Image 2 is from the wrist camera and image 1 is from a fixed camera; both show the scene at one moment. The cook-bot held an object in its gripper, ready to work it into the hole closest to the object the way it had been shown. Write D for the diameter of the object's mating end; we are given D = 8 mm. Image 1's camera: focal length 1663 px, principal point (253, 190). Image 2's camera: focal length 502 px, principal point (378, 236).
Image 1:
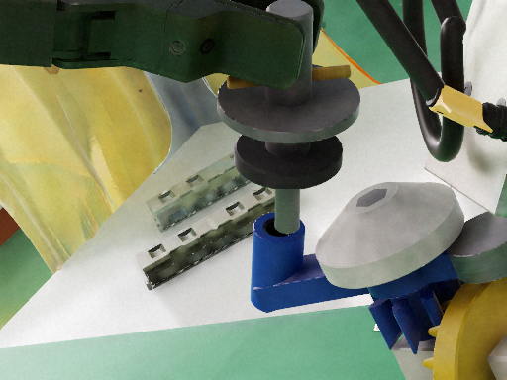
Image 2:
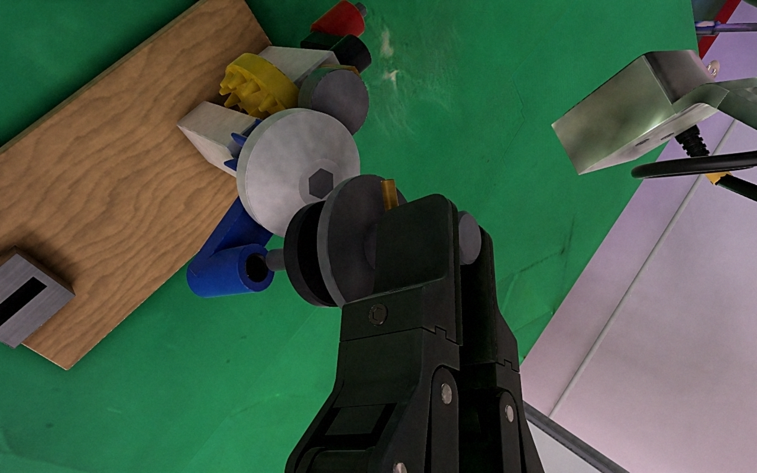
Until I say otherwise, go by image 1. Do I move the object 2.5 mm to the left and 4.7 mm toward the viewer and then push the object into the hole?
Not yet. That move goes the wrong way. Shift the object 2.5 mm to the left and 4.7 mm away from the viewer. Then push it straight in.
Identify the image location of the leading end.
(287, 228)
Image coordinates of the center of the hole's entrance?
(279, 227)
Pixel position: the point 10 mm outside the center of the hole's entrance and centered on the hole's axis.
(280, 202)
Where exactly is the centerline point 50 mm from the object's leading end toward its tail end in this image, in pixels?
(288, 93)
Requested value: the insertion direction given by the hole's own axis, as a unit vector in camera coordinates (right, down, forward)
[-0.01, 0.82, 0.57]
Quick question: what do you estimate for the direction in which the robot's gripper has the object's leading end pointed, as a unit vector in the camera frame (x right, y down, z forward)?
[0.00, 0.84, 0.54]
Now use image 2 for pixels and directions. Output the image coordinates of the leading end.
(273, 260)
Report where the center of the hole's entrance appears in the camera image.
(256, 267)
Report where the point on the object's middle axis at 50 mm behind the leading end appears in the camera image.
(382, 247)
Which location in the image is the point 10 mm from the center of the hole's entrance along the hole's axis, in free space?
(275, 265)
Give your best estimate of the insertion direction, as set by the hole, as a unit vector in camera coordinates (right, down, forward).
[-0.79, 0.12, 0.60]
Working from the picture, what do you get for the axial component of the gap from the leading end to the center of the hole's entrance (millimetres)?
3.1 mm
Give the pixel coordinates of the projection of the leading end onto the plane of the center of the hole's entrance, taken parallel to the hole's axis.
(267, 261)
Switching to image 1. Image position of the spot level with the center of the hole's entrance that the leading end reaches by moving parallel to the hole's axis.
(287, 236)
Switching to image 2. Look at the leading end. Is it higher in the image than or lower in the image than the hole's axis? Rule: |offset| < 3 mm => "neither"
neither
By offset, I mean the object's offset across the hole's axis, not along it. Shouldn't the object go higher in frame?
No
